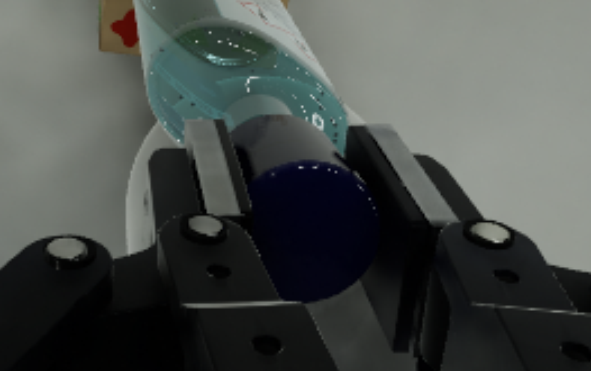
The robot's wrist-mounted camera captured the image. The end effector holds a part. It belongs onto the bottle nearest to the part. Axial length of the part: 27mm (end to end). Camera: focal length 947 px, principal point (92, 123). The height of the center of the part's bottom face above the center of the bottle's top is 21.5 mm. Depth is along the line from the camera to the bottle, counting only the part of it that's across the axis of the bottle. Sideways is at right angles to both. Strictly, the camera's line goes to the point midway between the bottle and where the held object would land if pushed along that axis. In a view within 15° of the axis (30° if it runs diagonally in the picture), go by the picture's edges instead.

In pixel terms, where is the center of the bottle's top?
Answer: (257, 129)
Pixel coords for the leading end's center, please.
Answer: (273, 175)
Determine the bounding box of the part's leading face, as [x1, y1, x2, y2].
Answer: [208, 113, 339, 235]
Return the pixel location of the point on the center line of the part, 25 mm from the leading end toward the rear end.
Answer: (302, 232)
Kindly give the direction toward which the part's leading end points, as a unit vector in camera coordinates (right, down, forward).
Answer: [0.00, -0.30, 0.95]
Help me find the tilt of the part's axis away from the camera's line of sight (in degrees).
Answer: 23°
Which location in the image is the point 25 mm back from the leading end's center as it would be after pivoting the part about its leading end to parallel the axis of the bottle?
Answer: (302, 249)
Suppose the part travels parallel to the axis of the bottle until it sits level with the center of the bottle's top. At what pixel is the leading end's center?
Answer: (254, 126)
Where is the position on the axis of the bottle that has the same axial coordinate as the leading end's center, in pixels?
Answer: (276, 178)
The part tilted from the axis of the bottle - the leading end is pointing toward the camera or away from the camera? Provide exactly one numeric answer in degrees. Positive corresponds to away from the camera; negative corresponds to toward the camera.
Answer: 7
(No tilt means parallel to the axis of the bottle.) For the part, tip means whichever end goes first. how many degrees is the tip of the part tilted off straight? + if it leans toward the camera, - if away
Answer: -7°
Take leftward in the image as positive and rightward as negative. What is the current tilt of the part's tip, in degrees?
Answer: 2°
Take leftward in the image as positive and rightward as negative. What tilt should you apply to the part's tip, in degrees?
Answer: -2°
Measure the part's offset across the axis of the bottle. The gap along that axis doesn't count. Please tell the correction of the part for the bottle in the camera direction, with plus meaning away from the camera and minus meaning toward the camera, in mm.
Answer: +0.8 mm
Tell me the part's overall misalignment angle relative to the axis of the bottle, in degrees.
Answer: 7°
